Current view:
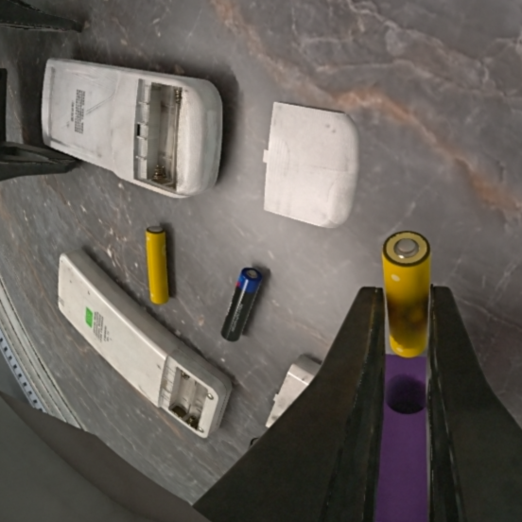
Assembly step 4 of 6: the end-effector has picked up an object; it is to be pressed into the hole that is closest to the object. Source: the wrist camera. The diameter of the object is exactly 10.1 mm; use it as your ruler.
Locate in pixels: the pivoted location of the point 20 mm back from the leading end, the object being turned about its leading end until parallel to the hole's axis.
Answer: (409,305)

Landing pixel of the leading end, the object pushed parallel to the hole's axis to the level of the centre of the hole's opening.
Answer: (407,379)

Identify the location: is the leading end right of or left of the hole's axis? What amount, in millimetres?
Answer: 0 mm

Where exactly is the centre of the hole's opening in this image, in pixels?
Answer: (407,393)

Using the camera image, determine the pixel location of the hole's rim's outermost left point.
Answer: (383,392)

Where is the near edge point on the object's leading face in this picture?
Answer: (408,359)

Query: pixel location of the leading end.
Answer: (408,343)

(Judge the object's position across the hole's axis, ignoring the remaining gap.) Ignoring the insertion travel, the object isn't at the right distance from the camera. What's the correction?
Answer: Bring it closer to the camera.

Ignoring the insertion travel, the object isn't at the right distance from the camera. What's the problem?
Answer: It's too far from the camera.
